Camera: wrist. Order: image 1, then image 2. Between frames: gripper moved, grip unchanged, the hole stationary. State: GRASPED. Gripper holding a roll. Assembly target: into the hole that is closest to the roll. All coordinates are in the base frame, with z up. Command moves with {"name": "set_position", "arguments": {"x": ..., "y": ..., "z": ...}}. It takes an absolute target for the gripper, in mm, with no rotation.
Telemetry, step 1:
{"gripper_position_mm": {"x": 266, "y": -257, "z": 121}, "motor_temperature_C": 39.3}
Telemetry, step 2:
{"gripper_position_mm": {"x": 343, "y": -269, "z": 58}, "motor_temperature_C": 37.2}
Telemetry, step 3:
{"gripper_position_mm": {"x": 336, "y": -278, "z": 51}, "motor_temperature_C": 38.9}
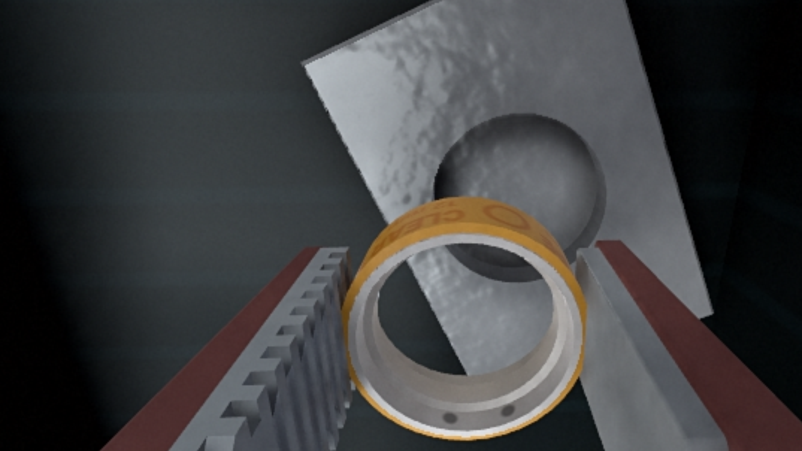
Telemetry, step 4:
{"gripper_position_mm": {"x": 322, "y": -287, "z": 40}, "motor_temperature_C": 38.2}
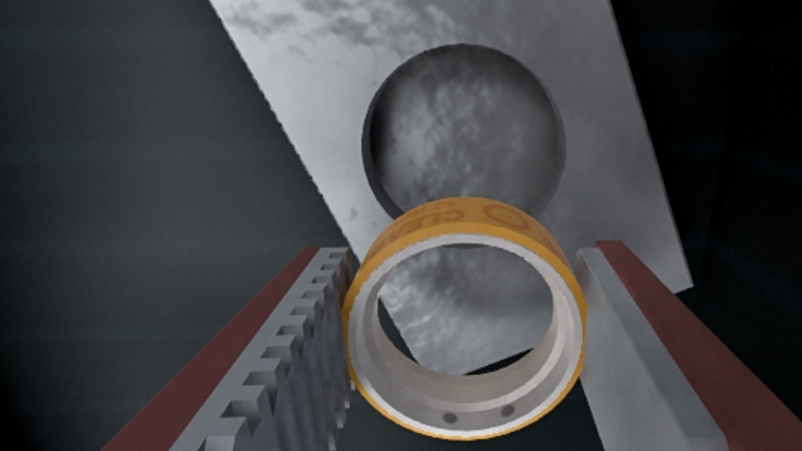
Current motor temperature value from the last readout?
38.2 C

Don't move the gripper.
{"name": "set_position", "arguments": {"x": 322, "y": -287, "z": 40}}

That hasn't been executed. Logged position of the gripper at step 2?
{"x": 343, "y": -269, "z": 58}
